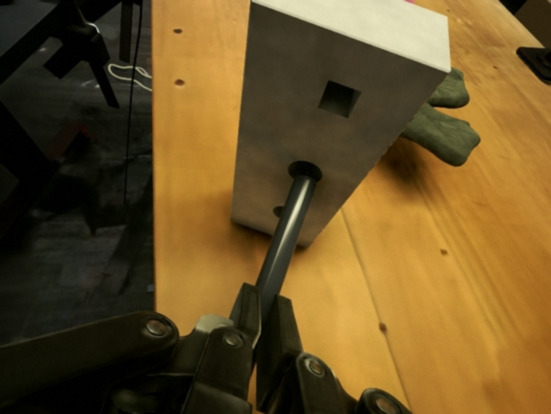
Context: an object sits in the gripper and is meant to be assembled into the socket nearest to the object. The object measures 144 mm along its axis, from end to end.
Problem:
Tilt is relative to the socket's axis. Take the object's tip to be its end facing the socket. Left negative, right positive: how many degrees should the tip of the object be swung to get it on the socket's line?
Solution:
-3°
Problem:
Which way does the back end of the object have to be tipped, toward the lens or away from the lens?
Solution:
Toward the lens
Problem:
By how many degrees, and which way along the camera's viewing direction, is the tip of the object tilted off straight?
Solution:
14° toward the camera
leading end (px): [306, 179]
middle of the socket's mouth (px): [304, 172]
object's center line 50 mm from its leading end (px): [271, 279]
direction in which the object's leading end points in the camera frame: [0.33, -0.90, 0.28]
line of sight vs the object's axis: 66 degrees
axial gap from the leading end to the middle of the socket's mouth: 2.9 mm
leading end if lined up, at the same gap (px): [303, 177]
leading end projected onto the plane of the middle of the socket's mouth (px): [307, 174]
